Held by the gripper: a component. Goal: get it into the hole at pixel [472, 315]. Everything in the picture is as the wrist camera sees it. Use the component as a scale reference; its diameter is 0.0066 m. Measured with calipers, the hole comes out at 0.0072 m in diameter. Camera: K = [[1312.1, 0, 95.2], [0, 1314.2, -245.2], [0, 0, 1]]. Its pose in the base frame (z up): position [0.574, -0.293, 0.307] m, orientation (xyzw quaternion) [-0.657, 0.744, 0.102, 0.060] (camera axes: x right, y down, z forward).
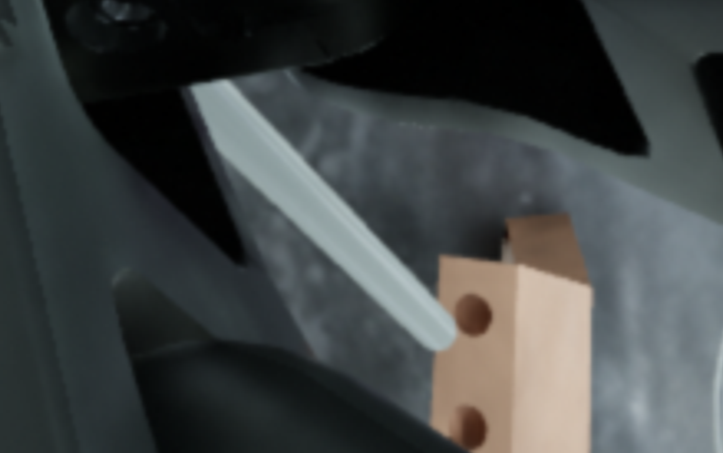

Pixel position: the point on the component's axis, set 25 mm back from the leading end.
(390, 283)
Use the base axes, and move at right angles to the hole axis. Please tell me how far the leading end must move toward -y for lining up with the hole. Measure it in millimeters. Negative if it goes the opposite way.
-5
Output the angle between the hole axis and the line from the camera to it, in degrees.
24°
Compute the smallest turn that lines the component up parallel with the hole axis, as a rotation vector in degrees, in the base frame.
[-7, -9, 9]
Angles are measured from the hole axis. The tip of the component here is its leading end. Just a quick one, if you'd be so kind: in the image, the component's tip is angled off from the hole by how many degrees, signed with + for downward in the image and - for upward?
+12°
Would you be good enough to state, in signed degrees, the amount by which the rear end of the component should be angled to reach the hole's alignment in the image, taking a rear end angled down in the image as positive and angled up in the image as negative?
+12°
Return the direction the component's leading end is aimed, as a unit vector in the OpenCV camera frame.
[0.46, 0.58, 0.68]
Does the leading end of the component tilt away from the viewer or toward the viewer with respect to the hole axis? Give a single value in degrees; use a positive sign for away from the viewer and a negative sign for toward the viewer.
+8
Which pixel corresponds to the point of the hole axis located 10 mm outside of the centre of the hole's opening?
(448, 309)
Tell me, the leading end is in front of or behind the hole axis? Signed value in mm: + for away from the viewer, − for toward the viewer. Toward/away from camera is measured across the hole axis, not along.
-6
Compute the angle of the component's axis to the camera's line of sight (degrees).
21°
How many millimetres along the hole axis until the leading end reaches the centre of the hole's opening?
27 mm
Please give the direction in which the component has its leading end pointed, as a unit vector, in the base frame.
[-0.66, -0.22, -0.72]
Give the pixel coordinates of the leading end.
(436, 329)
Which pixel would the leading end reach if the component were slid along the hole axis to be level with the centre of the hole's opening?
(503, 343)
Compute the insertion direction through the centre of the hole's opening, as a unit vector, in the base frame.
[-0.50, -0.40, -0.77]
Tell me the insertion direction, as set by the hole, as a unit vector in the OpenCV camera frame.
[0.62, 0.39, 0.68]
